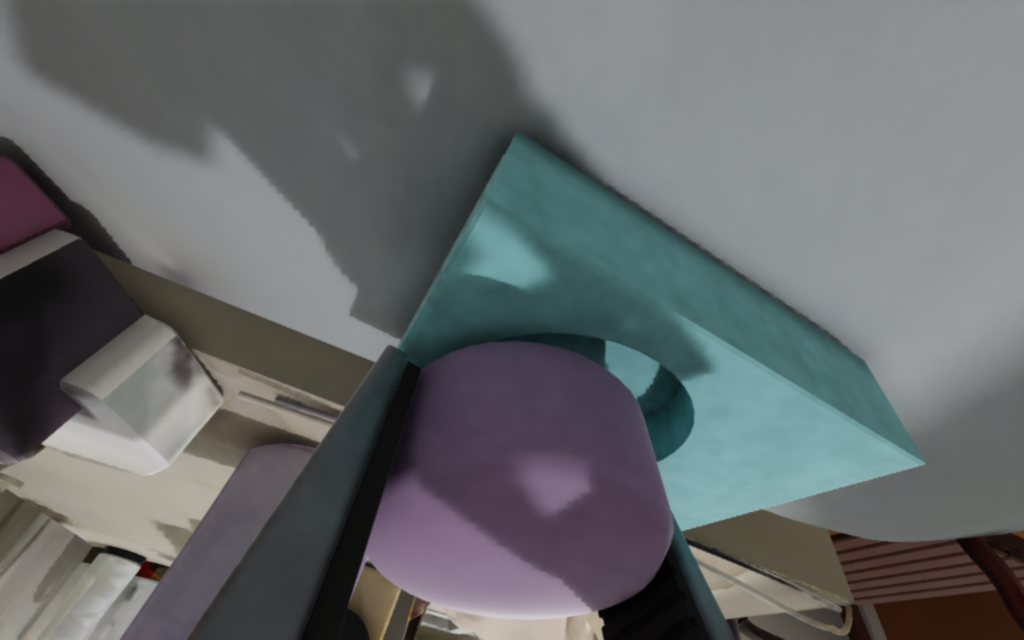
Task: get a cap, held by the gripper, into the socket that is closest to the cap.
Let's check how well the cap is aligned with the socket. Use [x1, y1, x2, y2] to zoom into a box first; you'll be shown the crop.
[220, 120, 740, 640]
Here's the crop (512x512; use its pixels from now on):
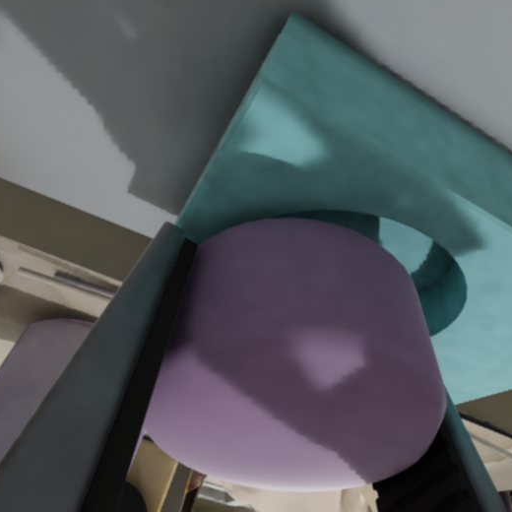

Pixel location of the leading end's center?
[292, 310]

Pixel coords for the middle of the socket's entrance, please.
[338, 293]

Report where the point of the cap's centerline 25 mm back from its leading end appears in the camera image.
[286, 424]

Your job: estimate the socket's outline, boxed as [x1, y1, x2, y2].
[223, 210, 467, 349]

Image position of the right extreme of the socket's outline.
[460, 313]

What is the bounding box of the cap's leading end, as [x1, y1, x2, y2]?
[171, 215, 416, 377]

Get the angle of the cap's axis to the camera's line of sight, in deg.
51.0°

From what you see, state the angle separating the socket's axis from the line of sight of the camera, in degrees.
57.3°

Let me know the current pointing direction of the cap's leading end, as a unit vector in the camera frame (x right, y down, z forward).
[0.05, -0.57, 0.82]

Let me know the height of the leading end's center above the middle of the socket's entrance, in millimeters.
6.8 mm

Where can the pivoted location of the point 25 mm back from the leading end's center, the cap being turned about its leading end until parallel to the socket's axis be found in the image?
[269, 431]

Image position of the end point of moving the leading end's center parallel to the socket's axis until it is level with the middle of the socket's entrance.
[296, 285]

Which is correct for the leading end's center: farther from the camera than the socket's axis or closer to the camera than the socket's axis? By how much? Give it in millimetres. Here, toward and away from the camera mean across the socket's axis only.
Closer, 0.3 mm

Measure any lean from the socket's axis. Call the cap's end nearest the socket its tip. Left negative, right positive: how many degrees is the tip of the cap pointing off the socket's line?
-6.7°

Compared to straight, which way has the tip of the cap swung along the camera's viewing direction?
Away from the camera

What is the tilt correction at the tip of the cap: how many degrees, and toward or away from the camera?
9.5° toward the camera
